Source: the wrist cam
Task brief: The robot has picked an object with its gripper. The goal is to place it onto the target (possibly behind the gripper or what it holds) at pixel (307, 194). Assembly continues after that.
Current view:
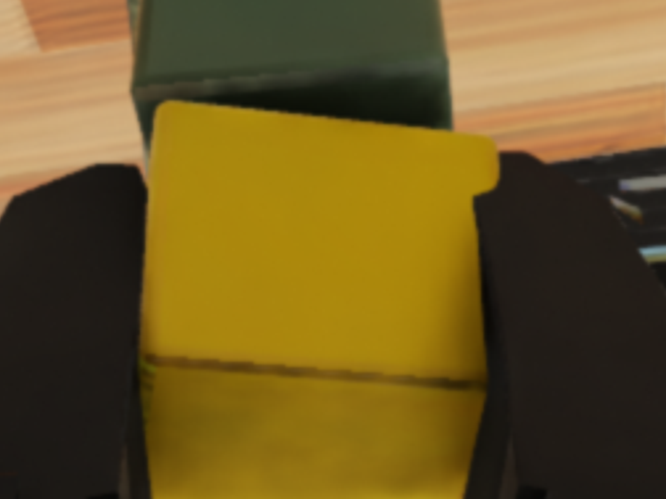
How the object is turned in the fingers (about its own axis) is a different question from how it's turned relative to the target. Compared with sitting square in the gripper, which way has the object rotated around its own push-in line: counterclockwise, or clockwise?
It has rotated clockwise, by 8.1 degrees.
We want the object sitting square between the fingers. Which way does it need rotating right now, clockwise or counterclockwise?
It needs rotating counterclockwise, by 8.1°.
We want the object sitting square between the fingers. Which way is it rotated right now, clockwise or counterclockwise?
Right now it's rotated clockwise, by 8.1°.
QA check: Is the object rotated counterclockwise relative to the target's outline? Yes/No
No
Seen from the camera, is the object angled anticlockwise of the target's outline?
No
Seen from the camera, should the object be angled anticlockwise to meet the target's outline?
Yes
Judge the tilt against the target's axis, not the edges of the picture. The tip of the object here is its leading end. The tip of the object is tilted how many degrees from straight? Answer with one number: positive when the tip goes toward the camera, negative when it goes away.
+6.2°
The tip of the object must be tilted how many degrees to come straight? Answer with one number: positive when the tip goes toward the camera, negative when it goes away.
-6.2°
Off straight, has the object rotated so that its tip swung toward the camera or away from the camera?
Toward the camera
